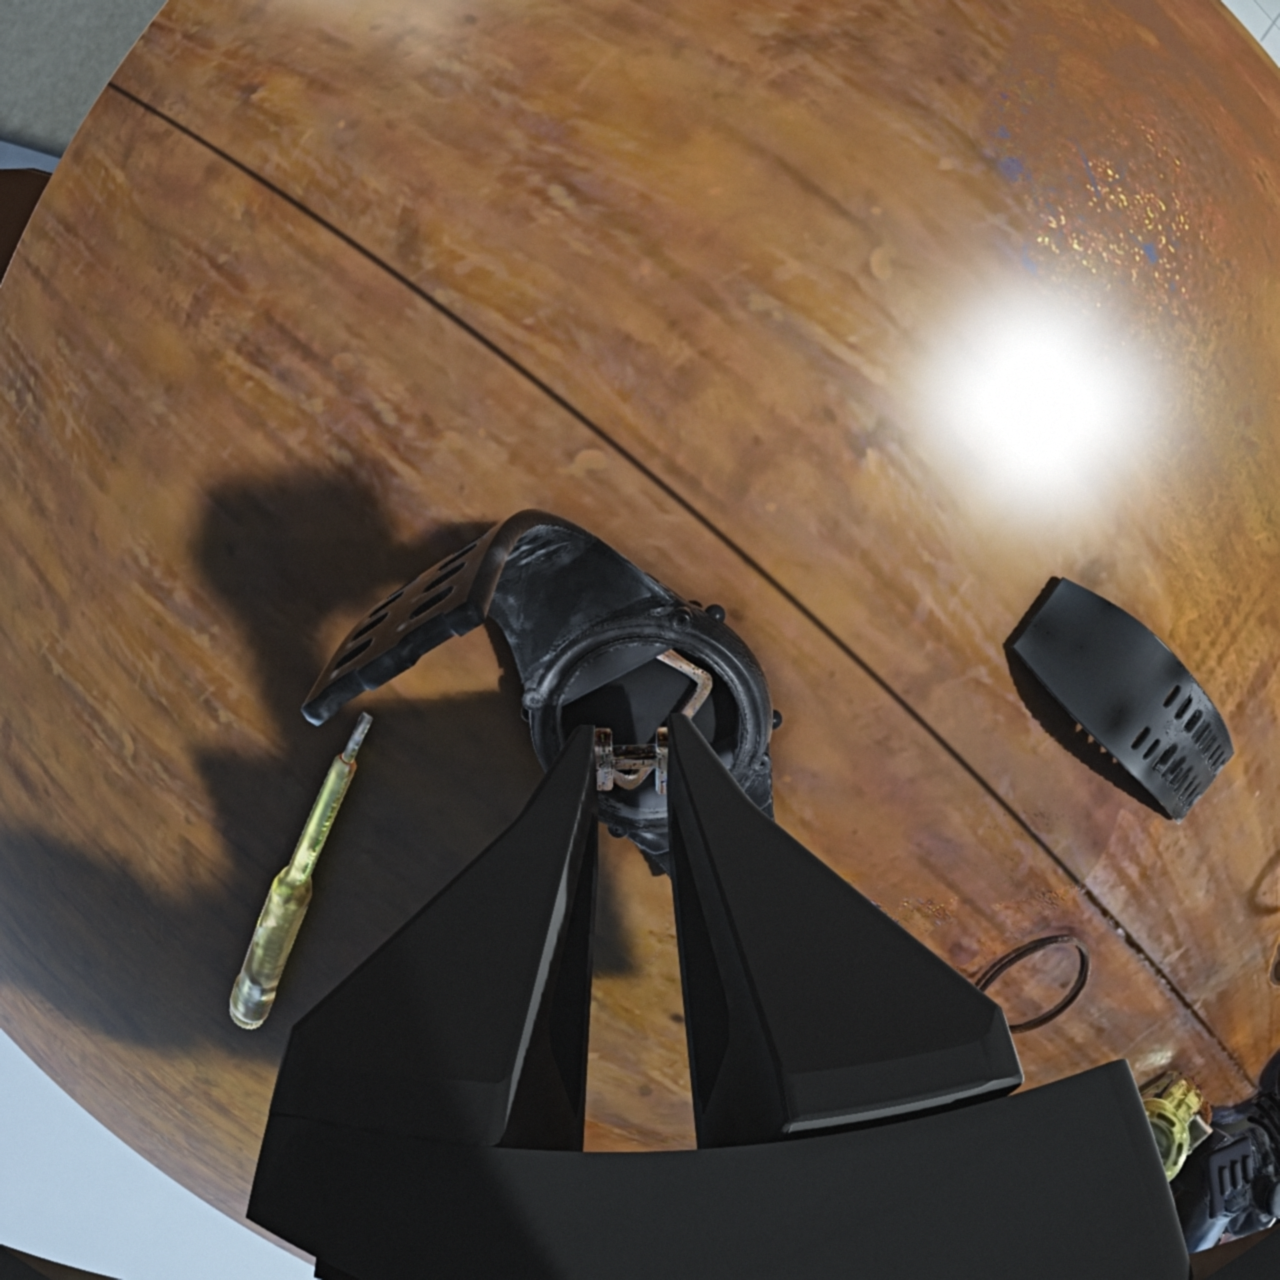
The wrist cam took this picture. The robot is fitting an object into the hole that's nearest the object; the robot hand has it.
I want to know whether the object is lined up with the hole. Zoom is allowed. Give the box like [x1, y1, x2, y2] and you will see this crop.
[500, 530, 860, 890]
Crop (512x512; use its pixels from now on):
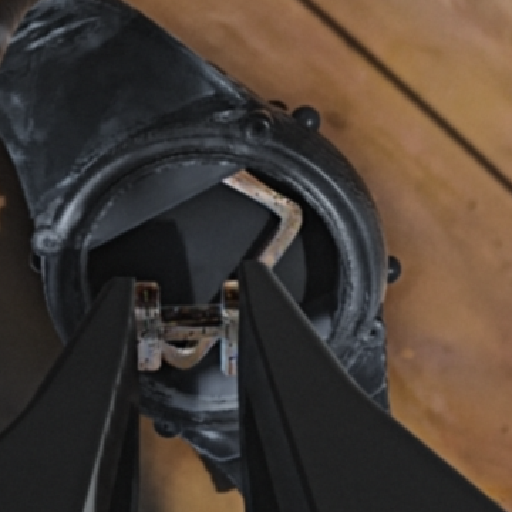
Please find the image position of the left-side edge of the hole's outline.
[76, 263]
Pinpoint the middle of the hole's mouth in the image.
[209, 290]
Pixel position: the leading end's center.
[190, 319]
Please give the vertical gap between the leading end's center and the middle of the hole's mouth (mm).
9.5 mm
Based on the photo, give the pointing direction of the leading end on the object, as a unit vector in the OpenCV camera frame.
[-0.01, -0.59, 0.81]
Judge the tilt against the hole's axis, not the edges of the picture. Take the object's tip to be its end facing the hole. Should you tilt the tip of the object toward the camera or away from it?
away
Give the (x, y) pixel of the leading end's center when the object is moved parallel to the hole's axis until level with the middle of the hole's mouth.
[197, 288]
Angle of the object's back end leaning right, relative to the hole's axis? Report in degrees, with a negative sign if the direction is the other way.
+9
